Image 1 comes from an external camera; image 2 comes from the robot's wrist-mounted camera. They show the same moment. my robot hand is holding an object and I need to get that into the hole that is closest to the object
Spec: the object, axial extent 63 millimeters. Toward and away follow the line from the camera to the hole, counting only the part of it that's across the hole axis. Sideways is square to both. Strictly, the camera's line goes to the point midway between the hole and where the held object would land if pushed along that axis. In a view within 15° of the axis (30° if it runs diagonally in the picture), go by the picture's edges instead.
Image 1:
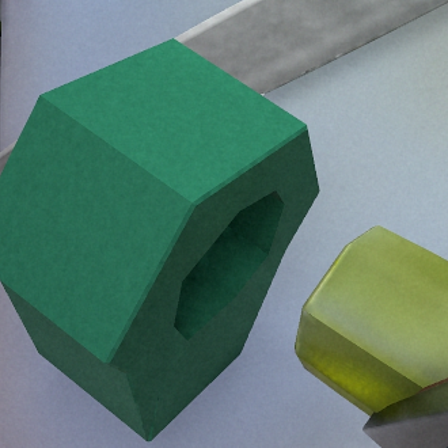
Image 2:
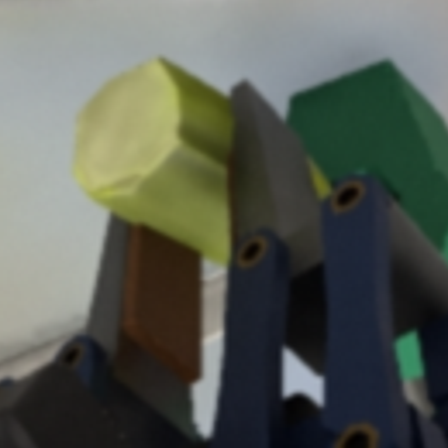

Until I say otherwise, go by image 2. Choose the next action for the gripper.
Swing the object's back end 3° up in the image and 6° away from the camera, pivoting on its leading end. Shift the object 8 mm up in the image. Then push it straight in.
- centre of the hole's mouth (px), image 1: (231, 263)
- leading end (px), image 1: (337, 291)
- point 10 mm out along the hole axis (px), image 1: (270, 291)
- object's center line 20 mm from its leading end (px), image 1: (422, 346)
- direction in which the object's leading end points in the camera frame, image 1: [-0.83, -0.47, 0.31]
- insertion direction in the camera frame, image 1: [-0.82, -0.53, 0.22]
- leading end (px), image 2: (284, 221)
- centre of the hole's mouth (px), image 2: (346, 230)
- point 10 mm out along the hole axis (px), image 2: (326, 215)
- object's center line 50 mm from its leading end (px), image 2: (163, 147)
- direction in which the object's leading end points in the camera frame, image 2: [0.56, 0.41, 0.72]
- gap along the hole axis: 21 mm
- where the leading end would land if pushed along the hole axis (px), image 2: (329, 254)
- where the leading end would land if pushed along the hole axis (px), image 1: (253, 232)
